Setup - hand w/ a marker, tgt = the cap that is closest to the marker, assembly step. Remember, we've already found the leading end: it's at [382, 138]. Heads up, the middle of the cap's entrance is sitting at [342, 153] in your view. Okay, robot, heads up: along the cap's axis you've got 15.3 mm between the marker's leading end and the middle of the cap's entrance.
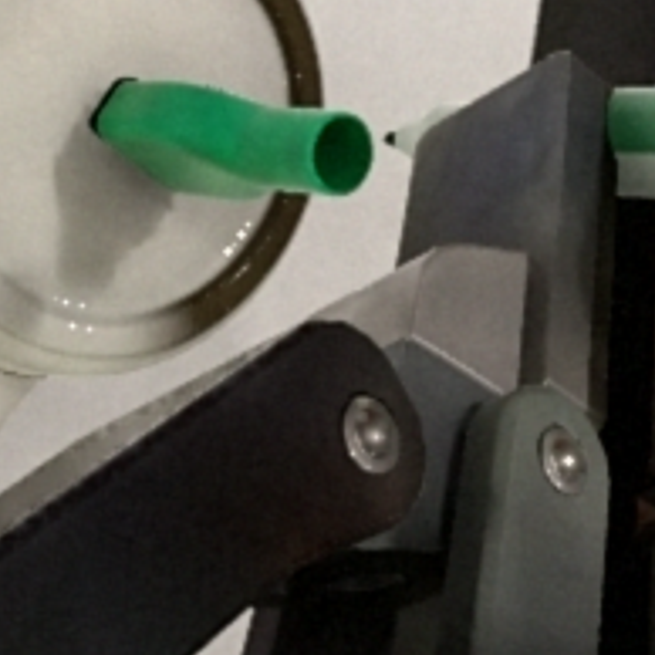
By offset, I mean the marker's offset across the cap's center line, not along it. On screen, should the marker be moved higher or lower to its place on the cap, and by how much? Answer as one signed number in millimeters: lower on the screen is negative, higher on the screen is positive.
-2.2 mm

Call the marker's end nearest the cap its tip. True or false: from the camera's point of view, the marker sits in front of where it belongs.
True

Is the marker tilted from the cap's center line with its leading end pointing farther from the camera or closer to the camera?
Farther

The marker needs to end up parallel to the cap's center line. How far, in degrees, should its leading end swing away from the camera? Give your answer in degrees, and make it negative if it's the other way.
-7

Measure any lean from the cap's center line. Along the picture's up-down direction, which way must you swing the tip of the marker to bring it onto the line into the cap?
Upward
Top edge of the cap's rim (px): [346, 116]
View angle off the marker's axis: 32°
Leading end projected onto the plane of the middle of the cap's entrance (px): [303, 133]
